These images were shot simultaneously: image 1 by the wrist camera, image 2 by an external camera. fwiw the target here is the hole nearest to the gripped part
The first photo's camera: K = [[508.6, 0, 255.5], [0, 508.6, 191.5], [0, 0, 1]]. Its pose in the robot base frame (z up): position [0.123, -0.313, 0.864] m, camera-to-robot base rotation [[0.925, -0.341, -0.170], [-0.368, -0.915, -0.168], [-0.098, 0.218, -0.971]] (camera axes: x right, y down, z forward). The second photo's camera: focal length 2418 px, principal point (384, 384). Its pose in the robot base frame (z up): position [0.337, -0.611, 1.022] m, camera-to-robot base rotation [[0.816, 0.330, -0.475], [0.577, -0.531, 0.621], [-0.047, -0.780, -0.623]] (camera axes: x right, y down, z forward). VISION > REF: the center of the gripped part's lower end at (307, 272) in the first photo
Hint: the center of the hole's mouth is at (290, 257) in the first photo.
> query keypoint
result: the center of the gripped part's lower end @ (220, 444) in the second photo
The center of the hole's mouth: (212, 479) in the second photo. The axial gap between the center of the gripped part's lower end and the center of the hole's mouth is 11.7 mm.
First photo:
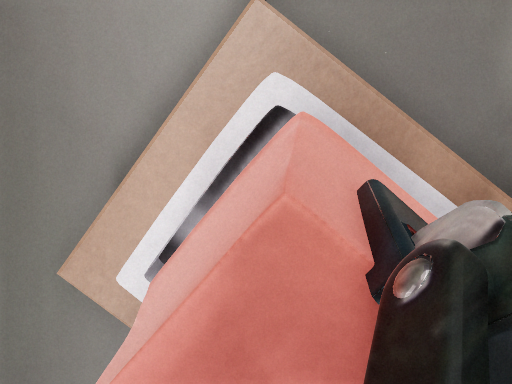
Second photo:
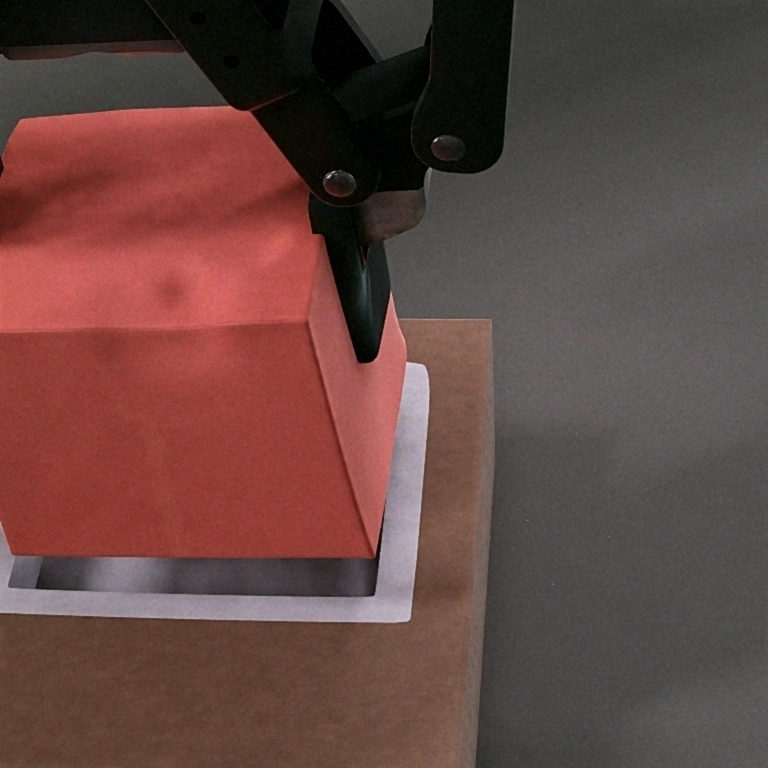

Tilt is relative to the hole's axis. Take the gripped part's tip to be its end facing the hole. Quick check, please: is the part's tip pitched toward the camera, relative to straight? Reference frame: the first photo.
Yes

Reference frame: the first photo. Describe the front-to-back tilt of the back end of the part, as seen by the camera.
Leaning away from the camera

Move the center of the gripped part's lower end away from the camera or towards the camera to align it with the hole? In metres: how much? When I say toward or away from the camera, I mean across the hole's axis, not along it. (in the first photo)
0.0003 m away

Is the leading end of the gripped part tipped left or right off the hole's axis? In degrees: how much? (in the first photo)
1 degree right

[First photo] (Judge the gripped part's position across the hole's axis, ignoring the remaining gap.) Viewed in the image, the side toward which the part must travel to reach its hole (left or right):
Left

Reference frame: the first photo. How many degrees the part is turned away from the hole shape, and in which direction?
3° clockwise

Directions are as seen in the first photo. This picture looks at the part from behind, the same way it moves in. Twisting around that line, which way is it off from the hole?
Clockwise.
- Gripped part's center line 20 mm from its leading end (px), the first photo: (306, 312)
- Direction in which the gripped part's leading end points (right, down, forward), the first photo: [0.11, -0.29, 0.95]
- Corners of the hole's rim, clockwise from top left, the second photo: (67, 374), (400, 378), (375, 598), (5, 590)
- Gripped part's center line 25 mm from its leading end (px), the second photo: (196, 340)
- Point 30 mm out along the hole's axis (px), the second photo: (196, 353)
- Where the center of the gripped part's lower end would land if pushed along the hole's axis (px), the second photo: (225, 492)
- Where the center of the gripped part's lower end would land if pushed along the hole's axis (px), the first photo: (307, 257)

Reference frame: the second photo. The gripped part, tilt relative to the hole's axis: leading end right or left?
Right
